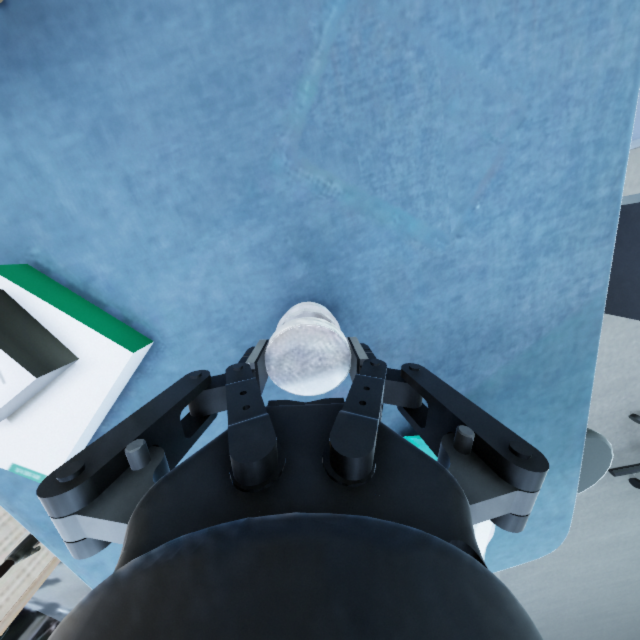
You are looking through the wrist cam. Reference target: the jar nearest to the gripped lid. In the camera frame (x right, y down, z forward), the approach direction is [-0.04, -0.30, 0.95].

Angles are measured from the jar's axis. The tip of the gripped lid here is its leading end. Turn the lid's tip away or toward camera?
away
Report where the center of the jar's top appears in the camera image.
(308, 341)
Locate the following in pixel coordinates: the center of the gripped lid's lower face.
(308, 353)
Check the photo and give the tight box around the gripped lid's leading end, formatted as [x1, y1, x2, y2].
[267, 316, 348, 385]
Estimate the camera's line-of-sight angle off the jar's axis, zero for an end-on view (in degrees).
23
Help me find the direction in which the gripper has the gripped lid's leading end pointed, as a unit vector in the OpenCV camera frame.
[-0.04, -0.41, 0.91]
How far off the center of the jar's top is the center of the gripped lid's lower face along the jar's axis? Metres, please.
0.0214 m
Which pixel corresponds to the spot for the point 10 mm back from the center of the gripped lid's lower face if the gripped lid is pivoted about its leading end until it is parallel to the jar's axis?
(308, 360)
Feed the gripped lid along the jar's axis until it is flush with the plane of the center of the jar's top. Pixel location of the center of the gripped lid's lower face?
(308, 341)
